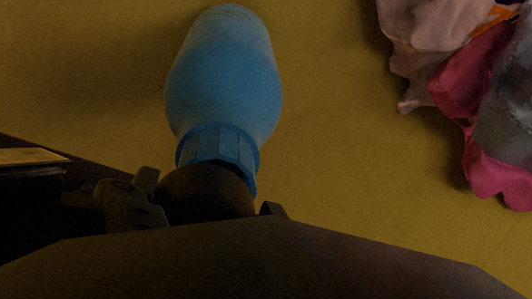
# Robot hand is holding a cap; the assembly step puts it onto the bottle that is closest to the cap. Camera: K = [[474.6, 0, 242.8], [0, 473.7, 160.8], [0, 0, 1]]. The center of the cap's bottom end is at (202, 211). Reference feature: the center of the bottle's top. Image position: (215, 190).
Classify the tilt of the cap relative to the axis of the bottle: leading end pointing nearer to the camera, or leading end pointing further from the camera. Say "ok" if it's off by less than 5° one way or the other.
Further

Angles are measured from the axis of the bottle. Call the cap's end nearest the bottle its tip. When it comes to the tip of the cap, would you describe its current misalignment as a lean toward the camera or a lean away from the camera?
Away

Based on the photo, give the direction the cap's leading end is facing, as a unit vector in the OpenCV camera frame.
[-0.03, -0.36, 0.93]

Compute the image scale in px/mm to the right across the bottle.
2.6

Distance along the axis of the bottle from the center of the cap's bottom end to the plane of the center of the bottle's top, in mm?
15 mm

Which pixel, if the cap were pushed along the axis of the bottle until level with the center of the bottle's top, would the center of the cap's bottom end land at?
(204, 189)

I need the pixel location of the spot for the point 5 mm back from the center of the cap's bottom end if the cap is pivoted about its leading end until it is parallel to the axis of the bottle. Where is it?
(201, 219)
